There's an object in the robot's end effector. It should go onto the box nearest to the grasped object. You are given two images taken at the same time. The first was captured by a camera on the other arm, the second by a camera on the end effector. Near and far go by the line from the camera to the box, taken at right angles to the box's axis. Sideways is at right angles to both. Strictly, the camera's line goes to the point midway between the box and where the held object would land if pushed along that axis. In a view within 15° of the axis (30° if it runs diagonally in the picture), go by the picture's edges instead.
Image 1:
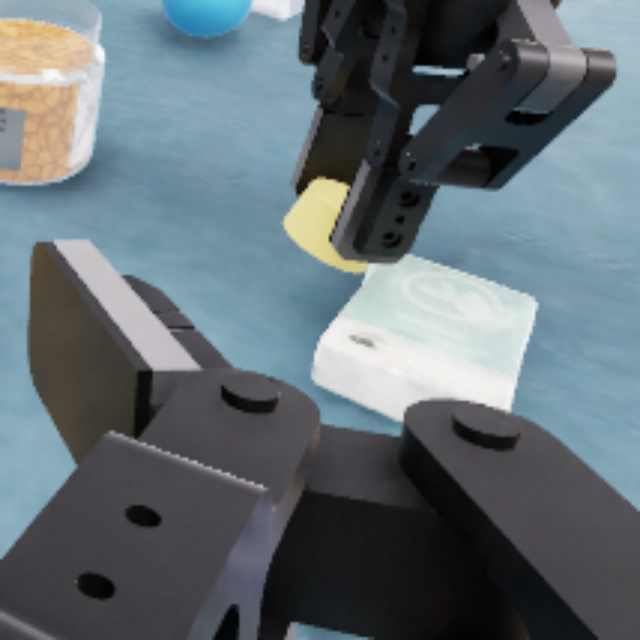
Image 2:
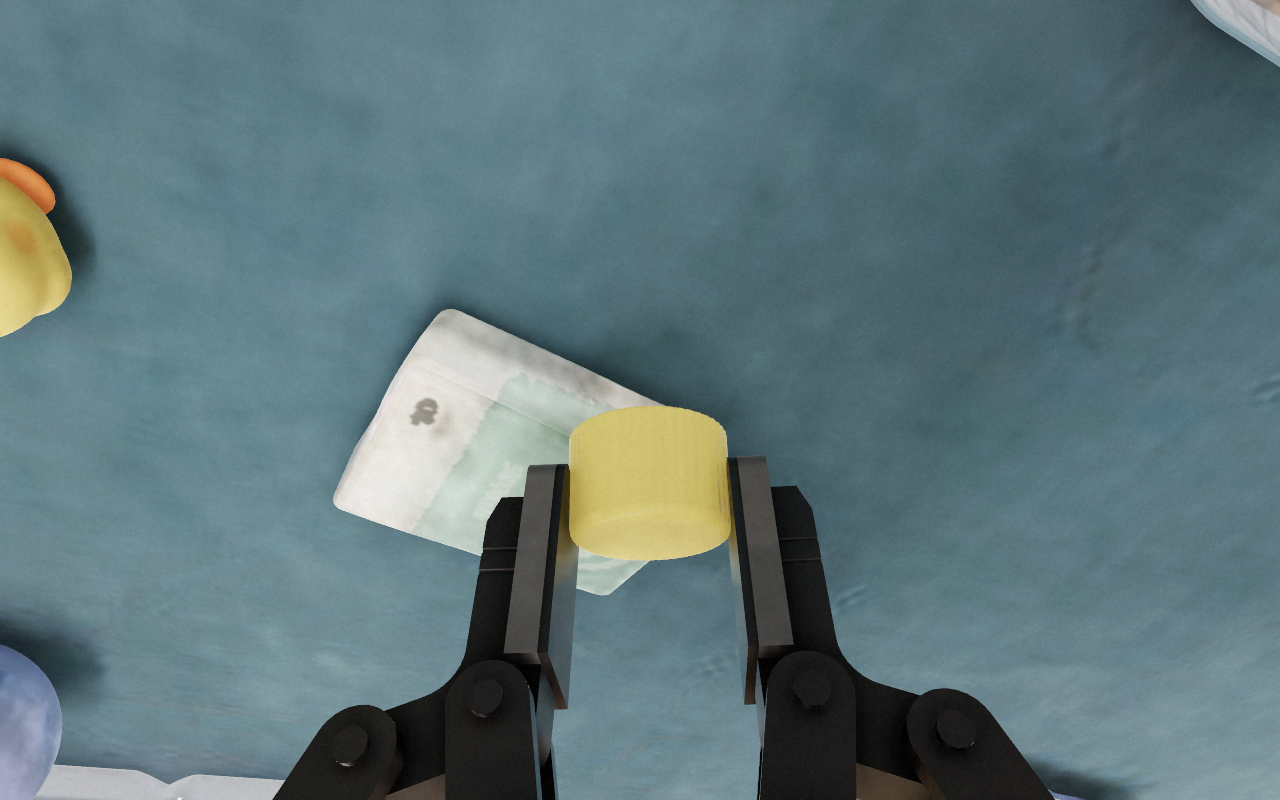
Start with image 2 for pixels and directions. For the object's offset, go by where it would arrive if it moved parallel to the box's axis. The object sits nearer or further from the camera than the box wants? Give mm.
Nearer, 29.7 mm.
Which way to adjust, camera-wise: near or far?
Far.
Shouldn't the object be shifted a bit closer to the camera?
No
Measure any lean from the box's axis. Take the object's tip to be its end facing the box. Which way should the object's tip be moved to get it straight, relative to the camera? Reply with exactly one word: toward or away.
away
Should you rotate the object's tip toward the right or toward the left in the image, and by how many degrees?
Toward the right, 2°
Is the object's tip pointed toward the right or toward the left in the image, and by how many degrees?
Toward the left, 2°
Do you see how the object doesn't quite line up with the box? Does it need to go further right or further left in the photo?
It needs to go further left.
